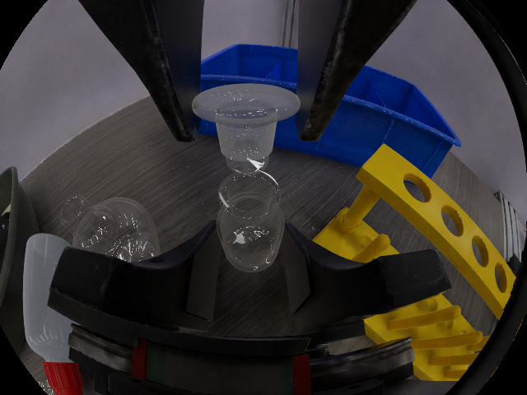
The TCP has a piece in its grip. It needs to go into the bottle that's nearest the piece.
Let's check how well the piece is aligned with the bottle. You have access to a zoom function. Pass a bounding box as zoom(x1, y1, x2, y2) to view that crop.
zoom(140, 70, 320, 250)
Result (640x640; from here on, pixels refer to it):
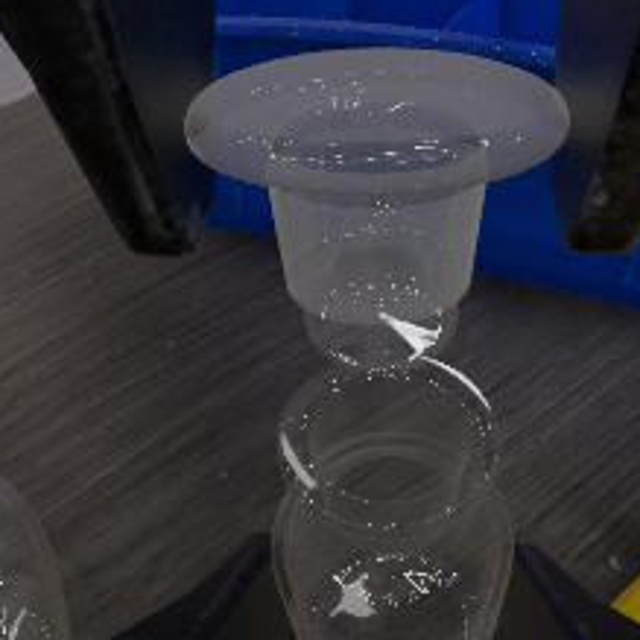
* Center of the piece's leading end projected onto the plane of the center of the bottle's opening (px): [383, 428]
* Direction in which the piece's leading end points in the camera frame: [-0.03, 0.71, 0.70]
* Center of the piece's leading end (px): [378, 273]
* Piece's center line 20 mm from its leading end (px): [376, 108]
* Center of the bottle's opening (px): [388, 430]
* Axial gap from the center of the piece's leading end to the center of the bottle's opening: 29 mm
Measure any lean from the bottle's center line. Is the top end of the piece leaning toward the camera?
No
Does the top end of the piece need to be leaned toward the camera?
Yes
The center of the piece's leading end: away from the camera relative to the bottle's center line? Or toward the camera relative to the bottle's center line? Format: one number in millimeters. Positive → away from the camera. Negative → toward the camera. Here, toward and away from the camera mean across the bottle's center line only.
0
